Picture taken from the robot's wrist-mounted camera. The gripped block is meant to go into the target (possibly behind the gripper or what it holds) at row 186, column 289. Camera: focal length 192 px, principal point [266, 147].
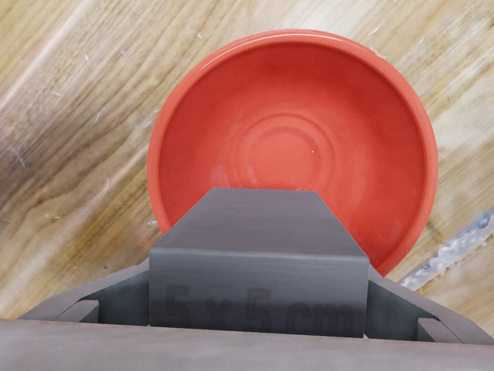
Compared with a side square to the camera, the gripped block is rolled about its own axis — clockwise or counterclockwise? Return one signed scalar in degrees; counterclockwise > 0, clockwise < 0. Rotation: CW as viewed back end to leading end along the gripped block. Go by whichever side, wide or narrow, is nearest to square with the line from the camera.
+1

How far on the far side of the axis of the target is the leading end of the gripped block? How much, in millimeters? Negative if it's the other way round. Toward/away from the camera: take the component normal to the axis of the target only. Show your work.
Leading end at [262, 238], target at [289, 186]
Gap along the axis ≈ 11.3 mm
Pushed straight in, it lands at [263, 226]
Its miss has a component of 39.0 px farther from the camera
Scale that way ≈ 1.64 px/mm
Offset = 39.0 / 1.64 = 23.8 mm
So: +23.8

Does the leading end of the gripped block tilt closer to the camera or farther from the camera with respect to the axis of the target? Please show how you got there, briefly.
Leading end at [262, 238]
30 mm back along its center line: [259, 282]
If it were straight, that would be at [258, 288]
The difference has a component of 5.7 px closer to the camera
At about 2.36 px/mm, that's 5.7 / 2.36 = 2.4 mm
Its back end leans asin(2.4 / 30) = 5° that way, so its leading end points farther from the camera
So: Farther
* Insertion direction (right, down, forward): [0.03, -0.16, 0.99]
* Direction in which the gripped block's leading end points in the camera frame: [0.01, -0.08, 1.00]
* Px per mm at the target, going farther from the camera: 1.7
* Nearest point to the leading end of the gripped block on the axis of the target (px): [291, 194]
